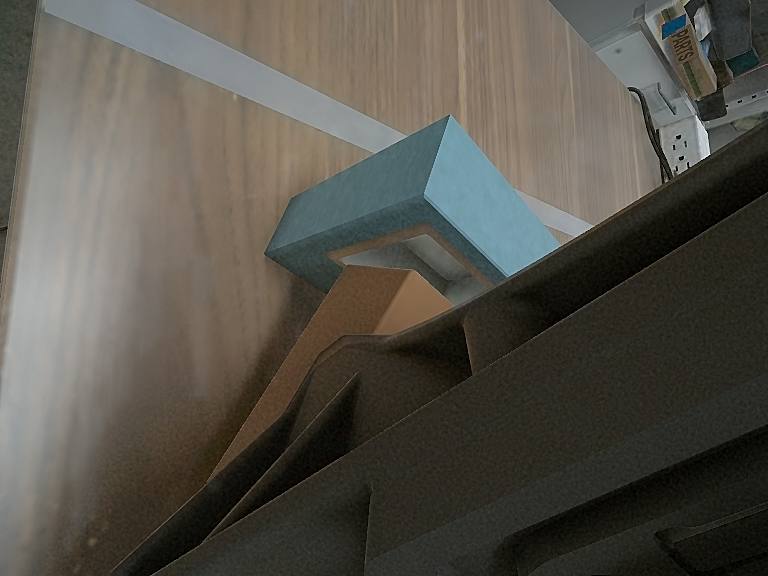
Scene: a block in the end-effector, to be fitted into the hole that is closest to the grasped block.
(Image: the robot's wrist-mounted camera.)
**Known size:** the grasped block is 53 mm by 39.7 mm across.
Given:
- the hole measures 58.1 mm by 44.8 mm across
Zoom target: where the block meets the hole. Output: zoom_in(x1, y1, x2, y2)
zoom_in(230, 140, 630, 540)
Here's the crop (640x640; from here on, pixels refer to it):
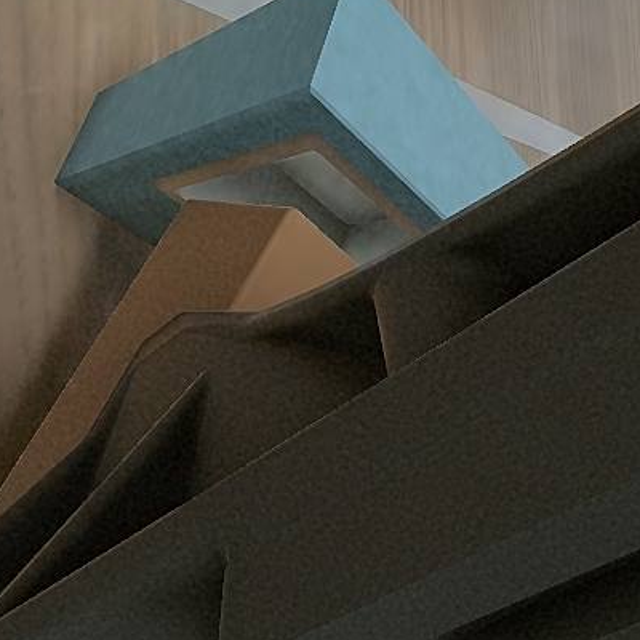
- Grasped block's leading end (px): (316, 270)
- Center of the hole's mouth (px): (322, 240)
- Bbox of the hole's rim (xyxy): [172, 149, 473, 301]
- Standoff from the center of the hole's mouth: 10.0 mm
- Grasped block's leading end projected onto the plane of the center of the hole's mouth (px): (328, 230)

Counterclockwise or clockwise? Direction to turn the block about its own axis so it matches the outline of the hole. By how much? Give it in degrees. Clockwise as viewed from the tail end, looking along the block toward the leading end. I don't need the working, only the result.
Clockwise, 1.8°

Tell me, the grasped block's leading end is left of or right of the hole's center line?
Right

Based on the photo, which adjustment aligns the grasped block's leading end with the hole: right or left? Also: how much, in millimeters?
Left, 0.7 mm

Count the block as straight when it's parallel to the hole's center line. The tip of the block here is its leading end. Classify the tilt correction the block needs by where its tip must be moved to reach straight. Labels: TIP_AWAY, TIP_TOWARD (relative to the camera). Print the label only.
TIP_AWAY

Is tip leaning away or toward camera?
toward

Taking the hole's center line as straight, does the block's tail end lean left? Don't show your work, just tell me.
Yes

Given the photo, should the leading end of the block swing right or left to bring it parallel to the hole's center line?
Left

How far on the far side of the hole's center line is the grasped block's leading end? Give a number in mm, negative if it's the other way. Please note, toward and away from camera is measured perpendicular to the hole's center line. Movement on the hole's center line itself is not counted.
-5.7

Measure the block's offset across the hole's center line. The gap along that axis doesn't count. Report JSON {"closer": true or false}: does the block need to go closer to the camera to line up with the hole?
{"closer": false}
